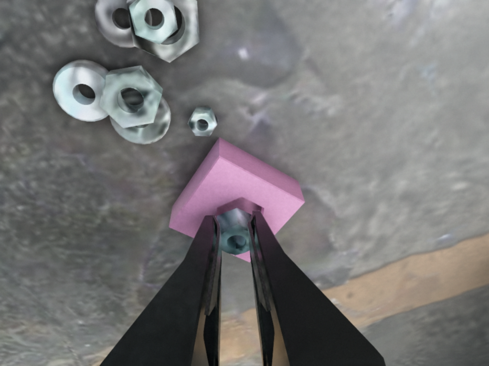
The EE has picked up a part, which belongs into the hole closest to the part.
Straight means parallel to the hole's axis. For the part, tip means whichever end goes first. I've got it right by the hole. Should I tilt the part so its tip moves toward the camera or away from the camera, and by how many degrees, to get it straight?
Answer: Tip away from the camera, 5°

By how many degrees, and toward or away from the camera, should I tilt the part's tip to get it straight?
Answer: 5 degrees, away from the camera.

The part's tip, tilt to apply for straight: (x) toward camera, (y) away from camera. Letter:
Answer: y

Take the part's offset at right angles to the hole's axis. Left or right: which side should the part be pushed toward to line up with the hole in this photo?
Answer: right

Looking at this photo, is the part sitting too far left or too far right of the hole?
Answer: It's sitting too far left.

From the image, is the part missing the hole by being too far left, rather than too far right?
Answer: Yes
